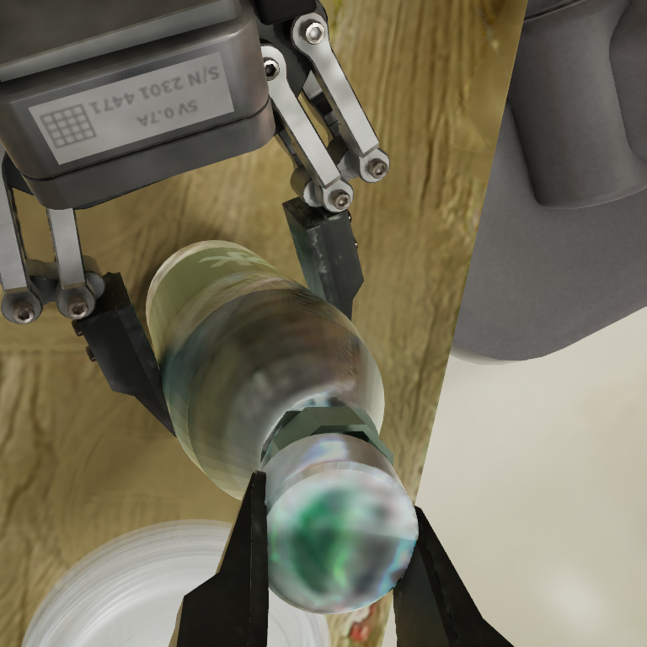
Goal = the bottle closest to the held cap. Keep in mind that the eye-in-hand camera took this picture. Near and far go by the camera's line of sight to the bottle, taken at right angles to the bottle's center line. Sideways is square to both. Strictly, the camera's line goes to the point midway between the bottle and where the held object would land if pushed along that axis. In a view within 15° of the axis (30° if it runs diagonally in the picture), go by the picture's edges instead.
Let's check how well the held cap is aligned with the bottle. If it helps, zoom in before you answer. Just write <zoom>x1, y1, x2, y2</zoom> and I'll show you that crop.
<zoom>190, 390, 440, 640</zoom>
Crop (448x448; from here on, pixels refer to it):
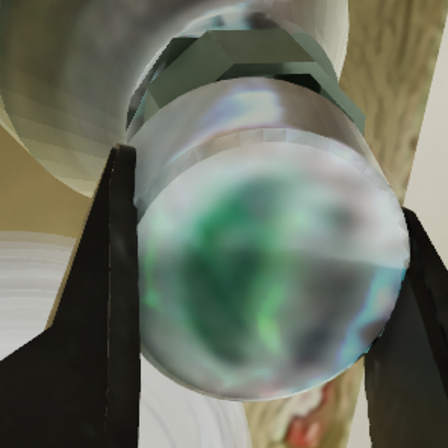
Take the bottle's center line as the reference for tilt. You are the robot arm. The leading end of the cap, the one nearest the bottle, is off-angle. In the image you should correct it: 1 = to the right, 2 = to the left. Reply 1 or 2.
2
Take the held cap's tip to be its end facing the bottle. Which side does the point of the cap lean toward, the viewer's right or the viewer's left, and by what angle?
The viewer's right, 7°
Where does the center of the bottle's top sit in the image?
(266, 160)
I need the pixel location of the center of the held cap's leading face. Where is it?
(244, 204)
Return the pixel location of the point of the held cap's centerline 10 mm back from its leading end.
(259, 252)
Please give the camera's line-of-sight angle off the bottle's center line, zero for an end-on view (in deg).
32
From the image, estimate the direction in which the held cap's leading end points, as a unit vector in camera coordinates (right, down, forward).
[-0.15, -0.25, 0.96]
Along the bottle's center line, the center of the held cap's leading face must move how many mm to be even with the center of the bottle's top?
5.5 mm
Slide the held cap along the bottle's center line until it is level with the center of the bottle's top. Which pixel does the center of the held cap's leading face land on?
(230, 181)
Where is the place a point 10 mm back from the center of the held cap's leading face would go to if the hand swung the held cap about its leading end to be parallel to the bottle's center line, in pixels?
(272, 249)
